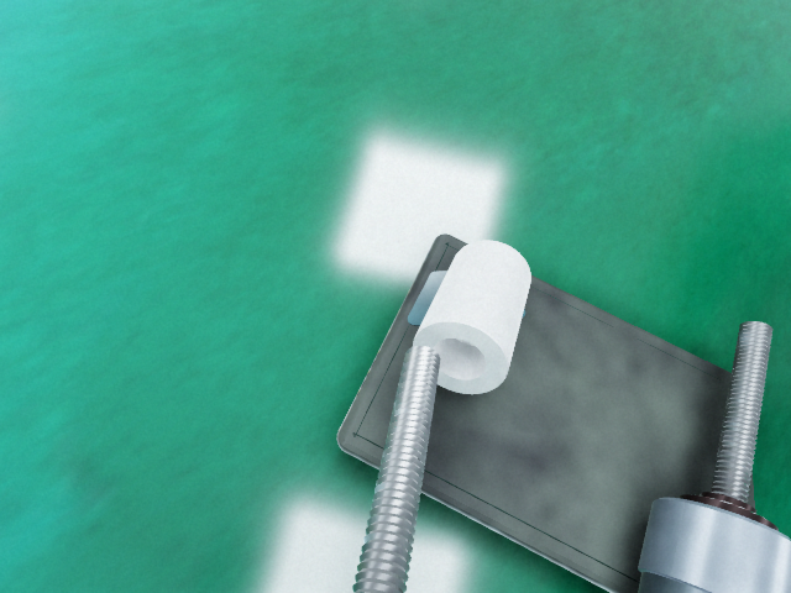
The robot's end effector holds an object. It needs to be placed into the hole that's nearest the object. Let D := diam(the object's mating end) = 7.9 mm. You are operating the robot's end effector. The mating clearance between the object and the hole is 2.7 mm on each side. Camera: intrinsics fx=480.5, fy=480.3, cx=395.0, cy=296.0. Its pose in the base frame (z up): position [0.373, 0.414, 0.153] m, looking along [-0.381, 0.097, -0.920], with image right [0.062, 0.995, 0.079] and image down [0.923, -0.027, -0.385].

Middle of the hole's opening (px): (458, 359)
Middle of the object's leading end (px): (422, 358)
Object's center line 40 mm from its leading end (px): (388, 541)
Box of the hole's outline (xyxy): [431, 338, 486, 379]
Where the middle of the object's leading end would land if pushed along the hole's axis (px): (433, 333)
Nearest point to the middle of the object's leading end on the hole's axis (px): (448, 385)
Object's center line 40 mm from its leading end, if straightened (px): (346, 526)
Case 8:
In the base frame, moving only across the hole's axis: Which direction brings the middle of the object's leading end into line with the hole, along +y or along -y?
+y
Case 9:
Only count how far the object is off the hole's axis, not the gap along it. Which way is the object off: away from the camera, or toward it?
toward
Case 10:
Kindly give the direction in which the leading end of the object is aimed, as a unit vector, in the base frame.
[-0.86, 0.27, -0.44]
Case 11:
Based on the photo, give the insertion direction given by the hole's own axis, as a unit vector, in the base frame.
[-0.79, 0.43, -0.43]
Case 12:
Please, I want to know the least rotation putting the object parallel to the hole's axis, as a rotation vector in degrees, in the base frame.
[4, -1, -9]
